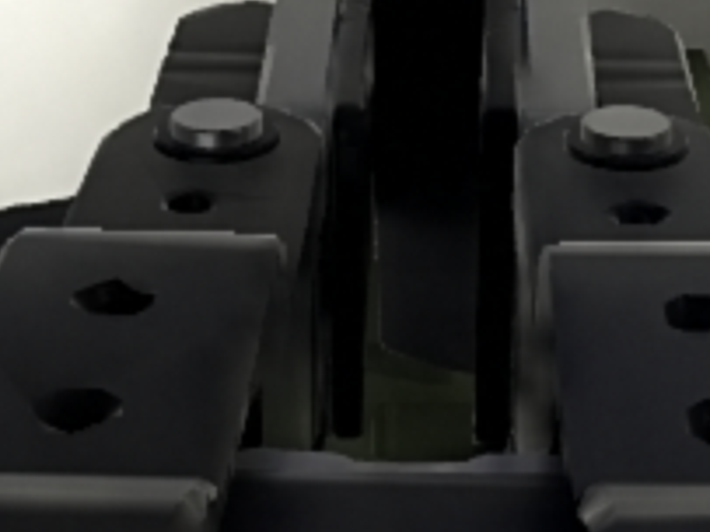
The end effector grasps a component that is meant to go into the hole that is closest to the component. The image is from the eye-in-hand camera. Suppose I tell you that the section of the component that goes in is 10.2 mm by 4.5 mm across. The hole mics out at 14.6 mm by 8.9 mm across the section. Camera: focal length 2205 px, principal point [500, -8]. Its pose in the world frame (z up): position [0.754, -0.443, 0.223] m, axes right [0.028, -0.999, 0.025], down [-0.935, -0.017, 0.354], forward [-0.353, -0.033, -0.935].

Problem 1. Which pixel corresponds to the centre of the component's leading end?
[440, 364]
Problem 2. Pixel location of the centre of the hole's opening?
[468, 432]
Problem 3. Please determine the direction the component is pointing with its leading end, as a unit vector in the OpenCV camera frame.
[-0.03, 0.93, 0.36]
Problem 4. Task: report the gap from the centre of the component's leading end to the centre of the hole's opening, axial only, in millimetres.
2
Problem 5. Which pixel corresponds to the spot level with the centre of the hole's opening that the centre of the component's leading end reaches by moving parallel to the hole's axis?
[440, 382]
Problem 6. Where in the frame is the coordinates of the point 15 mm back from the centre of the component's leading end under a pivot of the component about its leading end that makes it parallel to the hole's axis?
[444, 191]
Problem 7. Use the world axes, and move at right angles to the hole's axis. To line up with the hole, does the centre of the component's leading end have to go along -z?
No
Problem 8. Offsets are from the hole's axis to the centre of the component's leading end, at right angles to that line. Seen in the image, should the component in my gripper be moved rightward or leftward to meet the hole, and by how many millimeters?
Rightward, 2 mm
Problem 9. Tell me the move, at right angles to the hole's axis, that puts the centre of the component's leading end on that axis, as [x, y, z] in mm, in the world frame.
[0.0, -2.1, 7.3]
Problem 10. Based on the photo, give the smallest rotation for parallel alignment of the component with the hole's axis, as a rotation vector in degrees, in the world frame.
[0, 1, 0]
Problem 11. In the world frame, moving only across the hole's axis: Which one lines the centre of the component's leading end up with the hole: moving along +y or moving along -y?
-y
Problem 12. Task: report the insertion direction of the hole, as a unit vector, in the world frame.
[-1.00, 0.00, 0.00]
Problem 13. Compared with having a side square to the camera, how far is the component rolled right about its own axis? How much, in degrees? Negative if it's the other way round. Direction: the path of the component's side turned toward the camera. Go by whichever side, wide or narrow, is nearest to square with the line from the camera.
-26
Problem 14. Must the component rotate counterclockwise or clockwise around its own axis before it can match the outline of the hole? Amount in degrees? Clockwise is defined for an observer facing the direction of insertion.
27° counterclockwise
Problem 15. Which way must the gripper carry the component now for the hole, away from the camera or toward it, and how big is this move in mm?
Toward the camera, 7 mm.
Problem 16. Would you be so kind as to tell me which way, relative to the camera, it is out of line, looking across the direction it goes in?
Away from the camera
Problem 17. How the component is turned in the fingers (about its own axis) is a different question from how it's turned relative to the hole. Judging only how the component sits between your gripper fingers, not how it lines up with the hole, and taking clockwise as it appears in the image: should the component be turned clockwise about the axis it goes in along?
No
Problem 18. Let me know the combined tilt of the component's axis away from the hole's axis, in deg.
1
